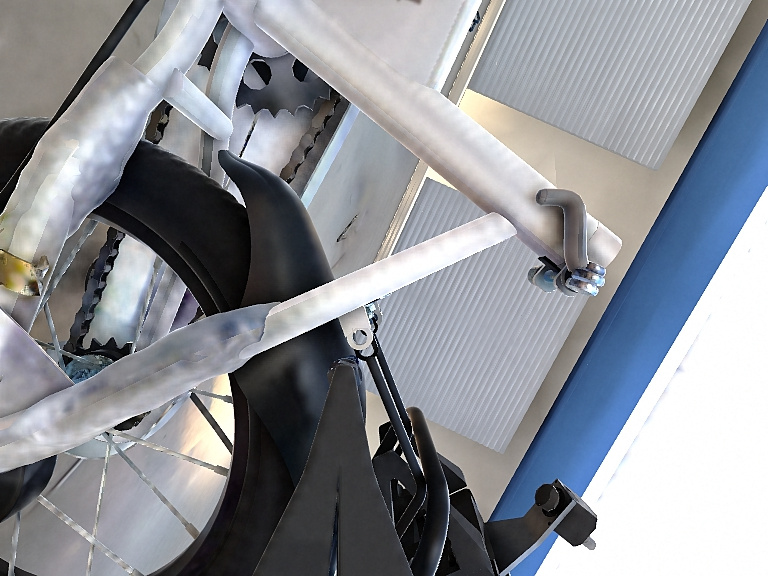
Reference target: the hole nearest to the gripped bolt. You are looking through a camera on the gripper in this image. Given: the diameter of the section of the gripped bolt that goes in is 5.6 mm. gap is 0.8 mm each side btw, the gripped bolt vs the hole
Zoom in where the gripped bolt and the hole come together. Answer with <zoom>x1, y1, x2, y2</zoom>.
<zoom>310, 310, 410, 410</zoom>
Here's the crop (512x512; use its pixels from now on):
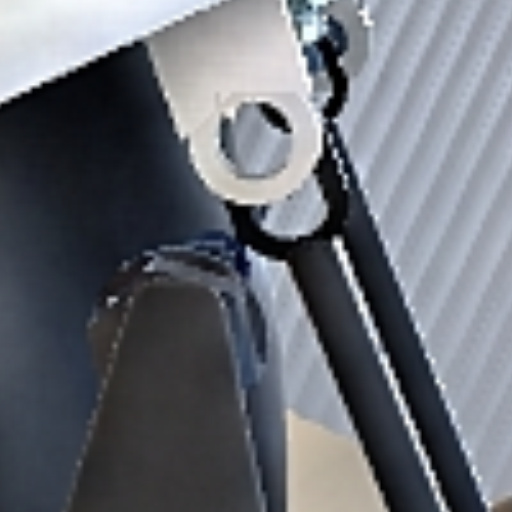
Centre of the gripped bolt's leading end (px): [213, 267]
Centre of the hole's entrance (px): [253, 140]
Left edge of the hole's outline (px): [214, 140]
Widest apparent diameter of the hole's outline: 78 px
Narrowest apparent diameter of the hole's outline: 76 px
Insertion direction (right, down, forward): [0.04, -0.07, 1.00]
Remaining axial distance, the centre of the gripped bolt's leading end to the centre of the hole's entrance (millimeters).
Can't tell exactly from nearly end-on: about 21 to 38 mm. A look from the side would settle it.
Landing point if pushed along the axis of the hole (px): [252, 185]
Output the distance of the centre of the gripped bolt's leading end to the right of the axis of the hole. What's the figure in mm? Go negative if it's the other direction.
-0.2
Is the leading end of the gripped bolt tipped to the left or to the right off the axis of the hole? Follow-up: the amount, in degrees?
Unclear from this view: somewhere between 10 degrees left and 21 degrees right. I'd look again from closer, or from another side.
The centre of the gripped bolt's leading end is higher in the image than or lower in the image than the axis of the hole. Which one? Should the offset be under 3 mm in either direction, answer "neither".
Lower
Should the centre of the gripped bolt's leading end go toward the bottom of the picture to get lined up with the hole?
No
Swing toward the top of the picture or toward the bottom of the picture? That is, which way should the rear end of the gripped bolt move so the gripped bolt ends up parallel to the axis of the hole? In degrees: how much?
Hard to tell from this view: probably between 26 degrees up and 5 degrees down. A closer look or another angle would help.
